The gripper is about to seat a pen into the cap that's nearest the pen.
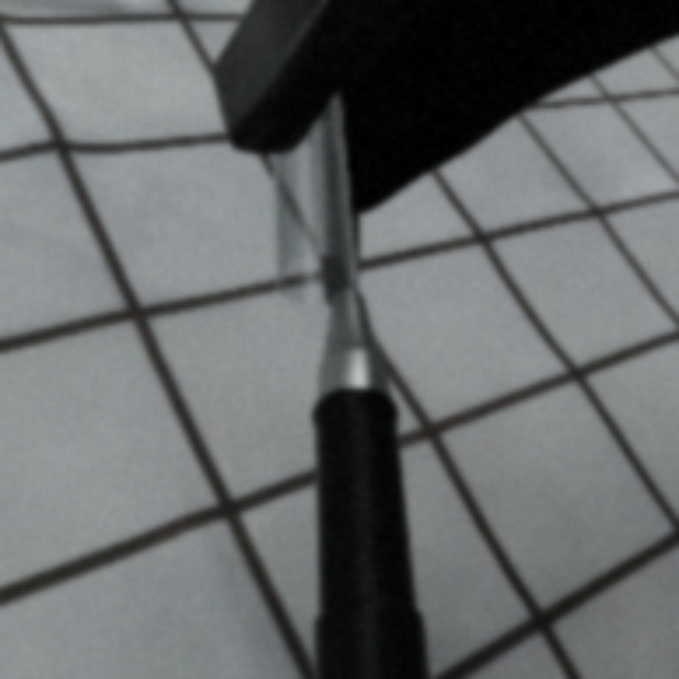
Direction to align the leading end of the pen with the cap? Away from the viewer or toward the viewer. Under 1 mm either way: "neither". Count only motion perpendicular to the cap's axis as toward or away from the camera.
away
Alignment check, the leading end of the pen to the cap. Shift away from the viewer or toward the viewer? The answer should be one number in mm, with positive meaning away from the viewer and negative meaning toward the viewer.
5
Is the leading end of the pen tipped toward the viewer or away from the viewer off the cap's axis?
away
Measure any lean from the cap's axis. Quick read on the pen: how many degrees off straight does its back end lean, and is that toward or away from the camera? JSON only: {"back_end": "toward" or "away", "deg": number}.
{"back_end": "toward", "deg": 4.5}
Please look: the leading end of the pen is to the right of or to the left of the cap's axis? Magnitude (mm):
right, 3 mm
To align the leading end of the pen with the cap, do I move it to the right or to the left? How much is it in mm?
left, 3 mm
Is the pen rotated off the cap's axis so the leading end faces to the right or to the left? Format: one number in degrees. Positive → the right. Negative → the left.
0.9
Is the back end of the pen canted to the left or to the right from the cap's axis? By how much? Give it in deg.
left, 0.9°
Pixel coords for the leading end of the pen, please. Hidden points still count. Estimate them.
[347, 297]
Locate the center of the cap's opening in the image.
[316, 281]
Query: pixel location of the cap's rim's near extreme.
[314, 256]
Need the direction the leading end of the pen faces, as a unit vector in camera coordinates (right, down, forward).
[-0.03, -0.69, 0.73]
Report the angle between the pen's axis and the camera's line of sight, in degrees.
47.9°
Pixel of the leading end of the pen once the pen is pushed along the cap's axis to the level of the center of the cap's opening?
[343, 251]
